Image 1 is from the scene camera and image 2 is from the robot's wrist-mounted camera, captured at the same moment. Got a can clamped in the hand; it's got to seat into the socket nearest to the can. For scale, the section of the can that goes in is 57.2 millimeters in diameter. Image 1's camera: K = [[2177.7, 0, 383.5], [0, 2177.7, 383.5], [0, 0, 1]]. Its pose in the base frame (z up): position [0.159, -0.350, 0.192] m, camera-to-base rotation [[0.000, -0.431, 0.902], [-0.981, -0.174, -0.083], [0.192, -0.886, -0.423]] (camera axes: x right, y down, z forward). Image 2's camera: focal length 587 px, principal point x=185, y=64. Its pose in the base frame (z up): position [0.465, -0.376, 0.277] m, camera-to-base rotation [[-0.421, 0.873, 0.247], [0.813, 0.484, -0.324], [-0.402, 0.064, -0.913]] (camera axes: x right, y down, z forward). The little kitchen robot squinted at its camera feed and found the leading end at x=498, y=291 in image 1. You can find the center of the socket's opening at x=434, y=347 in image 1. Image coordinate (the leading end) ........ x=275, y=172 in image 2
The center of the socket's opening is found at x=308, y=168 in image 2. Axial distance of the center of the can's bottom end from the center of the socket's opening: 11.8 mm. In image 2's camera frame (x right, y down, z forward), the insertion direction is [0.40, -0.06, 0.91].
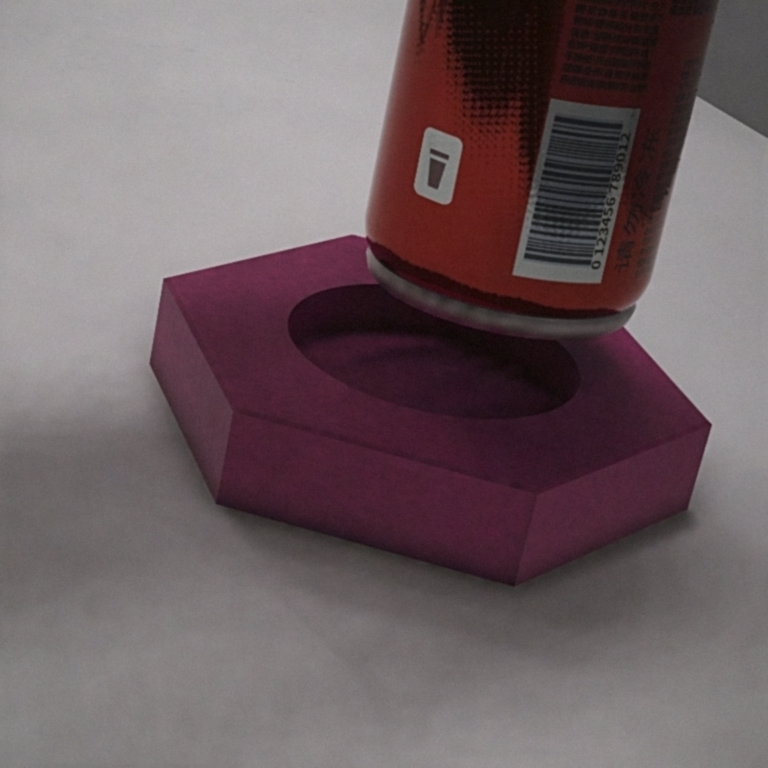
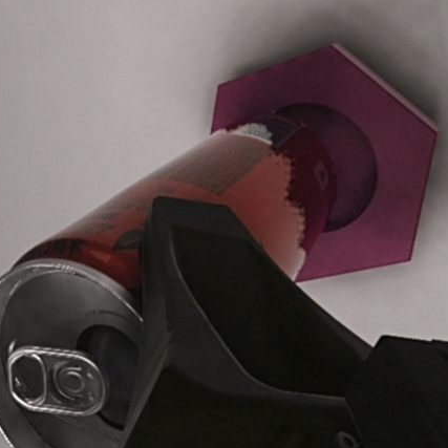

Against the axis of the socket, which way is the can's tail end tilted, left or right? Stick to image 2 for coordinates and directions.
left
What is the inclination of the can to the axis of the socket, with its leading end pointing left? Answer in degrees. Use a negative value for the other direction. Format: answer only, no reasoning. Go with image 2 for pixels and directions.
-2
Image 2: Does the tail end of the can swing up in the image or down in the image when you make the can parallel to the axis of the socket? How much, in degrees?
4° up
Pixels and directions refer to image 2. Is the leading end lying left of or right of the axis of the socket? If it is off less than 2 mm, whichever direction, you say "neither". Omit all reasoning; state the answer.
left
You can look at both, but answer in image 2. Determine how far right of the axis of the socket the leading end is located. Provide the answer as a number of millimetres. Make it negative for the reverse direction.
-12.0
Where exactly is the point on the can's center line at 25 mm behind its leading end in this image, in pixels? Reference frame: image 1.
x=524, y=170
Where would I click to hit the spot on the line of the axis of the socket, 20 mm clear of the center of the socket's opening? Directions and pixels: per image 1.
x=455, y=254
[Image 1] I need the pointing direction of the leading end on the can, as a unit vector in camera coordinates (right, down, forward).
[-0.18, 0.92, 0.35]
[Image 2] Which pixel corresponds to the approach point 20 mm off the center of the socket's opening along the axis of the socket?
x=298, y=179
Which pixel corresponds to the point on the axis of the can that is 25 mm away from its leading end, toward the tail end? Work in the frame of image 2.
x=256, y=191
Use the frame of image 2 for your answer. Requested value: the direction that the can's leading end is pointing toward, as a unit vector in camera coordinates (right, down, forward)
[0.43, -0.14, 0.89]
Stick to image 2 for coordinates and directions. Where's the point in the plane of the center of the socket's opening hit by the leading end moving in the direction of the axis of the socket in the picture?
x=282, y=166
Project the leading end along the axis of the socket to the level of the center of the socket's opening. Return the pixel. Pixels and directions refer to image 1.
x=485, y=344
